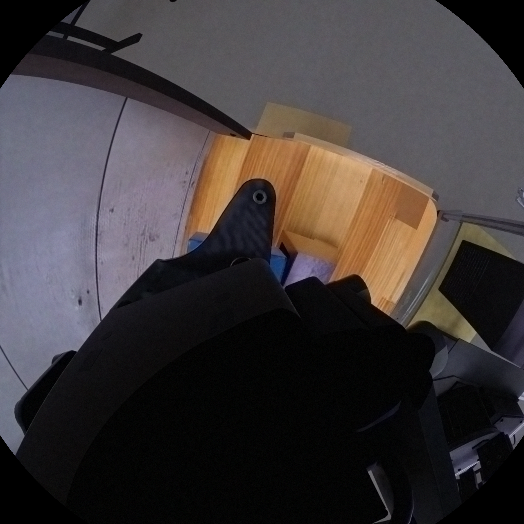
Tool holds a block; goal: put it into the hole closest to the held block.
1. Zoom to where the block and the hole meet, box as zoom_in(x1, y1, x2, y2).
zoom_in(210, 190, 350, 330)
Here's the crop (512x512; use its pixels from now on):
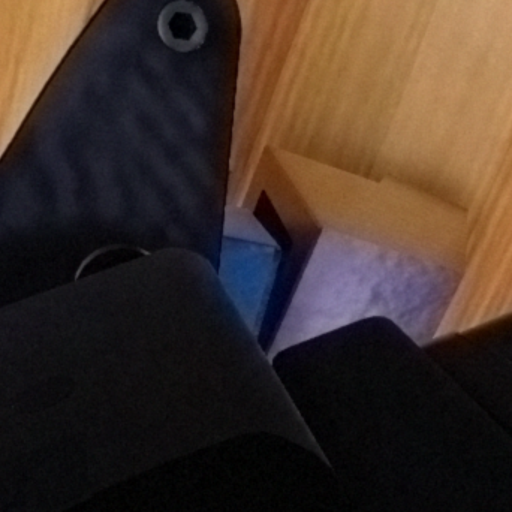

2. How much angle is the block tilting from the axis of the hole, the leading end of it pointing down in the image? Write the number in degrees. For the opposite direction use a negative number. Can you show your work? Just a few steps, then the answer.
Leading end at (248, 298)
10 mm back along its center line: (197, 289)
If it were straight, that would be at (198, 285)
The difference has a component of 4.4 px down in the image
At about 5.39 px/mm, that's 4.4 / 5.39 = 0.8 mm
Its rear end leans asin(0.8 / 10) = 5° that way, so its leading end points up in the image
Answer: -5

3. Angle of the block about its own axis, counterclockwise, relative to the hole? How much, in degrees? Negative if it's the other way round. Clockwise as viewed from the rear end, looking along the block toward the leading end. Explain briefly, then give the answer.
Across its leading end, its midline runs from (229, 366) to (267, 227)
Matched to the hole, that would run from (227, 362) to (269, 230)
So it's rolled about 7° counterclockwise
Answer: +7

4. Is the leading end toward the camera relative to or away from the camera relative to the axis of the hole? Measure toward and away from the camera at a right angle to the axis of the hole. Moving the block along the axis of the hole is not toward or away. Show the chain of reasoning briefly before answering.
Leading end at (248, 298), hole at (249, 280)
Gap along the axis ≈ 2.7 mm
Pushed straight in, it lands at (261, 302)
Its miss has a component of 17.0 px toward the camera
Scale that way ≈ 1.55 px/mm
Offset = 17.0 / 1.55 = 11.0 mm
Answer: Toward

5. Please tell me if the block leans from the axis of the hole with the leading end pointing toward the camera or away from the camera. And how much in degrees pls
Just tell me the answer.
Toward, 1°

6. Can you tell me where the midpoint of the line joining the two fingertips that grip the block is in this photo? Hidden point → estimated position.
(80, 258)

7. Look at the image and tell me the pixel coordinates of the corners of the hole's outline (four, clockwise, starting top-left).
(263, 187), (294, 243), (233, 382), (214, 309)

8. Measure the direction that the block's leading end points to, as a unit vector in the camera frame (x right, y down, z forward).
[0.96, 0.19, 0.20]

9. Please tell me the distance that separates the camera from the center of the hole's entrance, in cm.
16.1 cm

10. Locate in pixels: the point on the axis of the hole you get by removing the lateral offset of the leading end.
(237, 276)
